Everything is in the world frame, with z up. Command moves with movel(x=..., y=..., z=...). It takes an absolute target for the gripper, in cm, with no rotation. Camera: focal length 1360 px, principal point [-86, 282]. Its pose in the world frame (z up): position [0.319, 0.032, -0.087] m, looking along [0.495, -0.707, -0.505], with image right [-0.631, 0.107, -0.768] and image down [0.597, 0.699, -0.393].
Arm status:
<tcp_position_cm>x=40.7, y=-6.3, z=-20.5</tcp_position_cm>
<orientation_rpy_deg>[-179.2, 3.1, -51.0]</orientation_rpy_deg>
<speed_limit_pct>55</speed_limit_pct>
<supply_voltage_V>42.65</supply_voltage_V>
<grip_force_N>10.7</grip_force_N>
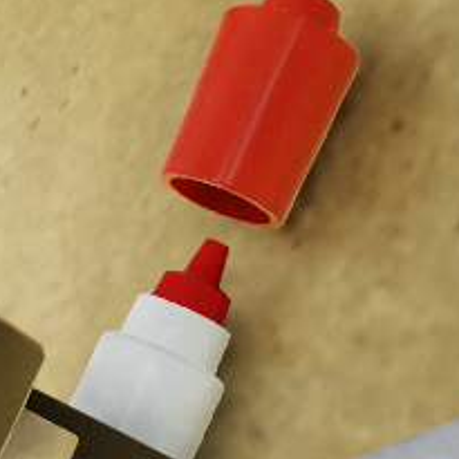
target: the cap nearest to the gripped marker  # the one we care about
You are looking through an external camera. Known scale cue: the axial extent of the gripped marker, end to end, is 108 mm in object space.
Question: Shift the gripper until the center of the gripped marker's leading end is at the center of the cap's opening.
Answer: movel(x=40.3, y=-6.6, z=-20.3)
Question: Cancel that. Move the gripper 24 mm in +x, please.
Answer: movel(x=43.1, y=-6.3, z=-20.5)
